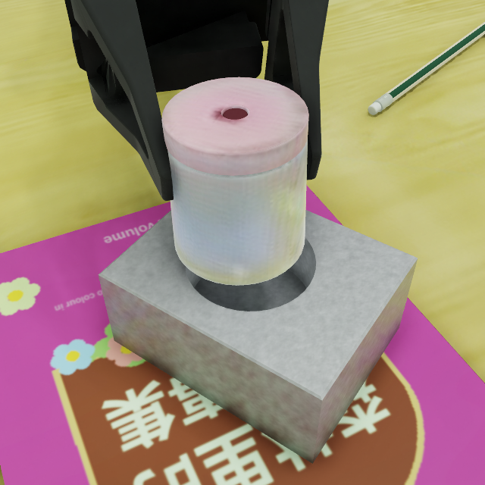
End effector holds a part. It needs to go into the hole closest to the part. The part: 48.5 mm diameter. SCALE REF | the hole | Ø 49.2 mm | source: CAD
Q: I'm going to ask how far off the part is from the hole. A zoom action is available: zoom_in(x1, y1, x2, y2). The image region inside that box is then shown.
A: zoom_in(100, 110, 400, 410)
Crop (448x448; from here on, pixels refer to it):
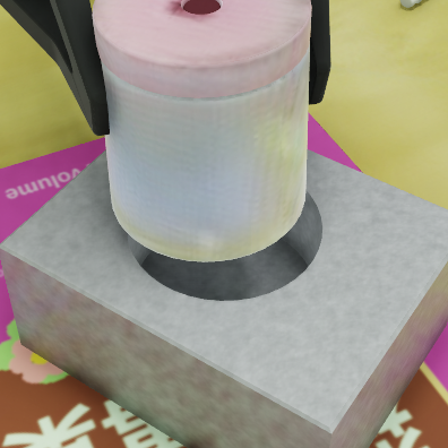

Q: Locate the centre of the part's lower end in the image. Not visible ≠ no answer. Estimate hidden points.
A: [208, 195]

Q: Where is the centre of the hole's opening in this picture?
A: [224, 224]

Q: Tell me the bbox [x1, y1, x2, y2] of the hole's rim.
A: [126, 158, 322, 300]

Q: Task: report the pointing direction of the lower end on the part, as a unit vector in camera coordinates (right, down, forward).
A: [0.02, 0.74, 0.67]

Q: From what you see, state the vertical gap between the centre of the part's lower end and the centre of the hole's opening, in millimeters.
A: 5 mm

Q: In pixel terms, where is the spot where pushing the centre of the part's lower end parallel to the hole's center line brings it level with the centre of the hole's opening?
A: [208, 210]

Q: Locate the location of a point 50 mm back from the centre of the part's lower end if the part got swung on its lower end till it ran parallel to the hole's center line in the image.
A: [206, 30]

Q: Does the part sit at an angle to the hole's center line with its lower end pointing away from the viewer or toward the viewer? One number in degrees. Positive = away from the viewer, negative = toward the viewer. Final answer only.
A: -3

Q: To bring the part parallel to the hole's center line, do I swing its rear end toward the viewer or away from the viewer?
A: Toward

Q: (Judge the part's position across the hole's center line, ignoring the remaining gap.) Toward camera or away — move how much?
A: 5 mm toward the camera.

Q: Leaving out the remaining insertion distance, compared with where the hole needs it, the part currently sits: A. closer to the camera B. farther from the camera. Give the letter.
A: B
